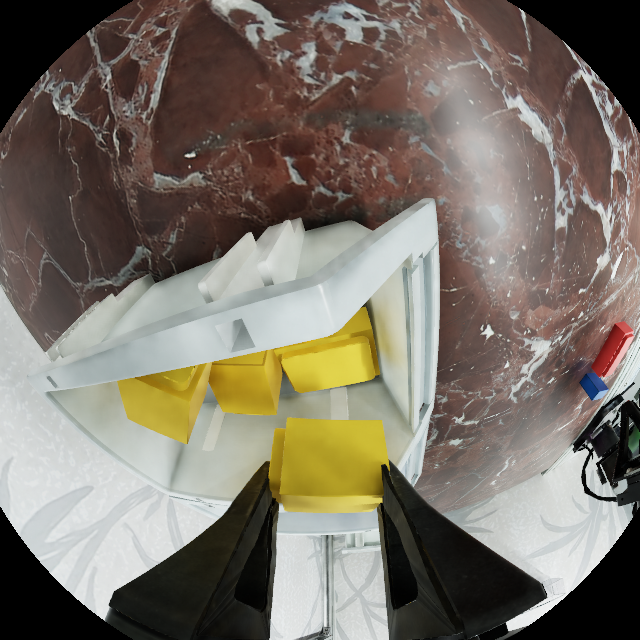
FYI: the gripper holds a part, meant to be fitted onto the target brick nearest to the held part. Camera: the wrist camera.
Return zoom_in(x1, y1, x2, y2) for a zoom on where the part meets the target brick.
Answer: zoom_in(180, 310, 410, 540)
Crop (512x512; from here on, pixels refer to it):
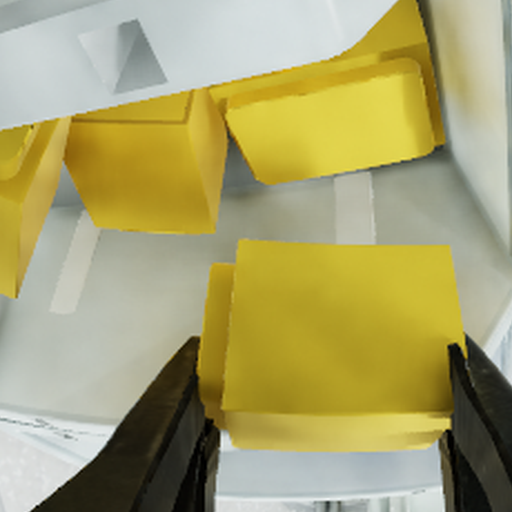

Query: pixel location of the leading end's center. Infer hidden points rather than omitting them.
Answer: (337, 283)

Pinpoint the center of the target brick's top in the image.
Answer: (333, 135)

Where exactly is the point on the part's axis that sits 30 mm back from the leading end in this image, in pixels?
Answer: (339, 426)

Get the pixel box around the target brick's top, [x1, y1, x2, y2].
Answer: [218, 67, 437, 188]

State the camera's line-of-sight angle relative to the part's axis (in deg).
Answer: 62 degrees

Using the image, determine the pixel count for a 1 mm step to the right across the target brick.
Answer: 4.6

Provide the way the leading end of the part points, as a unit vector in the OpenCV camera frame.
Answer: [0.01, -0.59, 0.81]

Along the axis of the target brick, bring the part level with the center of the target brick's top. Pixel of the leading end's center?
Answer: (333, 173)

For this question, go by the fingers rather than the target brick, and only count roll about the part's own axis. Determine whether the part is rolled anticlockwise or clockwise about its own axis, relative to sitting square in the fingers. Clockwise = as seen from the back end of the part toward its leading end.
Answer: Clockwise

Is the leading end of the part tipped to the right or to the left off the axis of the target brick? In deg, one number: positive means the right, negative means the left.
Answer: 1

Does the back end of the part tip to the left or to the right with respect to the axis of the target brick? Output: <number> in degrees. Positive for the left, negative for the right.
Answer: 1

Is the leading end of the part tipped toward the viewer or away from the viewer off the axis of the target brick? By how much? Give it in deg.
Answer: Toward, 1 degree

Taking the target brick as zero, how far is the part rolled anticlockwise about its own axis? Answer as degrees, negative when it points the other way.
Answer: -20

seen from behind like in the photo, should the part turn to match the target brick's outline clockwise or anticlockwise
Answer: anticlockwise

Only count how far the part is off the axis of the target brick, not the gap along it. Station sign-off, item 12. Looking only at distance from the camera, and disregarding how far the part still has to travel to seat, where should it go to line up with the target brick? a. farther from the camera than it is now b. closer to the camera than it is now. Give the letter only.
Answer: b

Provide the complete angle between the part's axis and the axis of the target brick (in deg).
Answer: 1 degree
